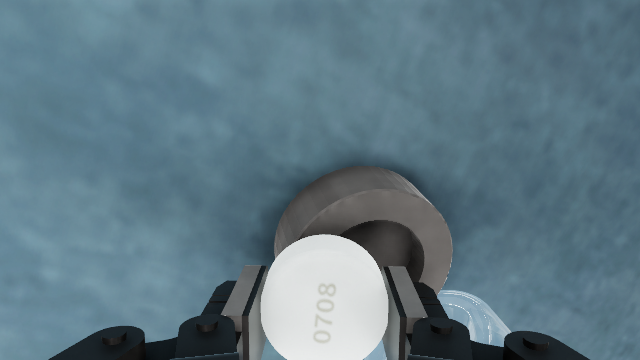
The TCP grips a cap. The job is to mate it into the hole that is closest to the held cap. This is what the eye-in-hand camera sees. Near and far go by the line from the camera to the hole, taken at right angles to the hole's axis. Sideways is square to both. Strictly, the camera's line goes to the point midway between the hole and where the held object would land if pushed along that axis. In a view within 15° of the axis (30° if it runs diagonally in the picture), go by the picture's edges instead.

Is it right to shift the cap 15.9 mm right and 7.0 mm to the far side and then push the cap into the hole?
No. Tilt the cap's tail end 8° right and 17° to the far side, pivoting on its leading end. Then make that move, and push it straight in.
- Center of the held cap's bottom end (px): [324, 289]
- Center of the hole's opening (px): [371, 270]
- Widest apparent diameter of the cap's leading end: 117 px
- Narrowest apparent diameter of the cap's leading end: 109 px
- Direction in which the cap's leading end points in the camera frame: [0.01, -0.19, 0.98]
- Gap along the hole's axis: 6.4 mm
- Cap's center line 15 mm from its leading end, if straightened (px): [337, 320]
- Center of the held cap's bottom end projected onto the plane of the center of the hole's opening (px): [319, 277]
